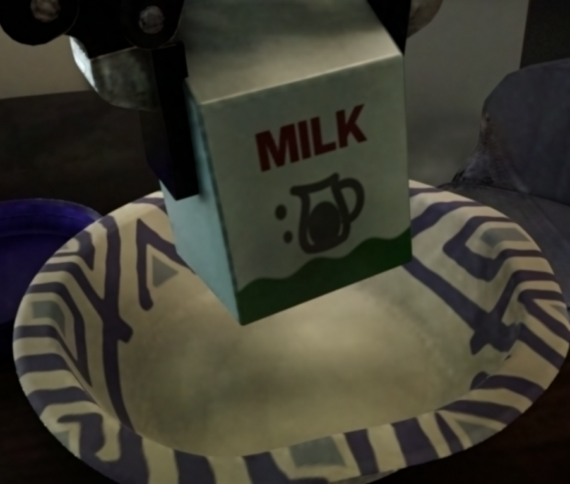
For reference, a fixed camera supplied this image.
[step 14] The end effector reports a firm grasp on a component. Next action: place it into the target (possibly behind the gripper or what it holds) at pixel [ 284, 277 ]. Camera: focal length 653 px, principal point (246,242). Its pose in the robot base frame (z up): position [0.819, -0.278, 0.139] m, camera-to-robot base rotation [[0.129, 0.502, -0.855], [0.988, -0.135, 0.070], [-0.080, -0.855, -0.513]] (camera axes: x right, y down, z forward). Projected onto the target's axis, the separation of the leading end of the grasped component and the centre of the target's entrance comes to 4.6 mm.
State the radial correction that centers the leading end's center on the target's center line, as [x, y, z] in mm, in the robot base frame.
[1.9, -1.7, 0.0]
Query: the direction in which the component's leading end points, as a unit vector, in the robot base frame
[0.09, 0.07, -0.99]
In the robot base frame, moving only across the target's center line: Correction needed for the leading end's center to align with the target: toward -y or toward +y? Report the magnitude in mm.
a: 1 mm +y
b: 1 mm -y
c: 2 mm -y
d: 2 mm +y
c
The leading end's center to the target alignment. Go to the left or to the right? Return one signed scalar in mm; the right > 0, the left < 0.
-1
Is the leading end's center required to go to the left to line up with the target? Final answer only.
Yes
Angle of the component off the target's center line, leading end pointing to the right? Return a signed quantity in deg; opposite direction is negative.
5
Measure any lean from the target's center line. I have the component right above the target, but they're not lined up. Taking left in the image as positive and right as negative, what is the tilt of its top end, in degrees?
5°
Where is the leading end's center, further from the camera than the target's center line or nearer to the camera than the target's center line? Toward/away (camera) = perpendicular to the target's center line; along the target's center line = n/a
Further
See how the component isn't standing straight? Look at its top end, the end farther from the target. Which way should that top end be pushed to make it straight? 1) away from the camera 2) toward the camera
2
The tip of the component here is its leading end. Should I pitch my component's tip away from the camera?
Yes.
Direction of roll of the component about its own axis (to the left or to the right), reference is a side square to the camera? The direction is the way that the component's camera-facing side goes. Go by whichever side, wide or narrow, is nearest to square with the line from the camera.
Right
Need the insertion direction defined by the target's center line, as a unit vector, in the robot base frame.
[0.00, 0.00, -1.00]
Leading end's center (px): (287,260)
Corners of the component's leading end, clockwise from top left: (177,256), (320,207), (415,264), (242,332)
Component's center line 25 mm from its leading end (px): (275,178)
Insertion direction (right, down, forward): [0.08, 0.85, 0.51]
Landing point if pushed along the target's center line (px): (288,273)
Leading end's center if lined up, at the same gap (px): (283,264)
